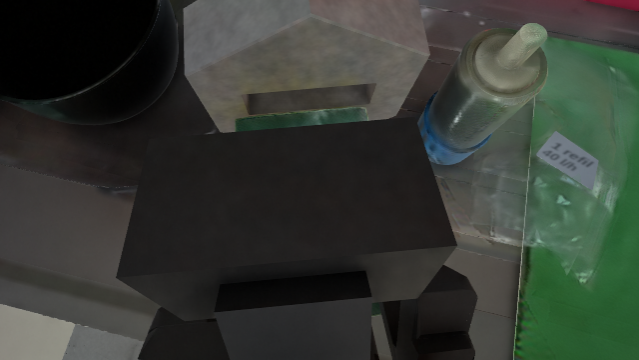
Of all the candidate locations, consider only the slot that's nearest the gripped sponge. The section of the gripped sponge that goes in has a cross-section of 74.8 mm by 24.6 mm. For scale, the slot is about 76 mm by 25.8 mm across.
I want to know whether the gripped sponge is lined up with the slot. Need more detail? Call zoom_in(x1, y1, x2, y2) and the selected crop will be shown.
zoom_in(130, 0, 430, 300)
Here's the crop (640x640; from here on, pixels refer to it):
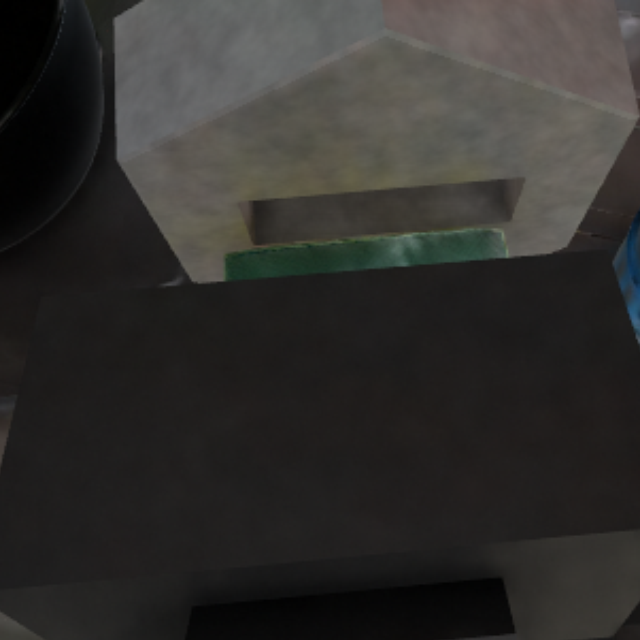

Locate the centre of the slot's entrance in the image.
(383, 212)

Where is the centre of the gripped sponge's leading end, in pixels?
(364, 250)

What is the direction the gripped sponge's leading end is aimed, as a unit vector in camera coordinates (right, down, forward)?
[-0.11, -0.99, 0.13]

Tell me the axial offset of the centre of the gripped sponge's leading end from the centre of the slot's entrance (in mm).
10

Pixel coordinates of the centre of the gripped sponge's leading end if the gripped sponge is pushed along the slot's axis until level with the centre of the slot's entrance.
(360, 218)

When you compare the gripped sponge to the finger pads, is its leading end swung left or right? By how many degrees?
Unclear from this view: somewhere between 20° left and 9° right. A closer look or another angle would help.

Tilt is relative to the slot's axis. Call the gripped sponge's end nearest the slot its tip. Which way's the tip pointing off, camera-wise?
Toward the camera.

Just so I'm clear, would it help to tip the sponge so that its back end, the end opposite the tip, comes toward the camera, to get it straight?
Yes

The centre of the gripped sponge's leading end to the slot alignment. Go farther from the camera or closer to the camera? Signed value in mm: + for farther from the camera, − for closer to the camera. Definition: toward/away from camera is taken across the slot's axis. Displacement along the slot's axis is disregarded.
-2

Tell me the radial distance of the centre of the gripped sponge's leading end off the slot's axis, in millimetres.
7
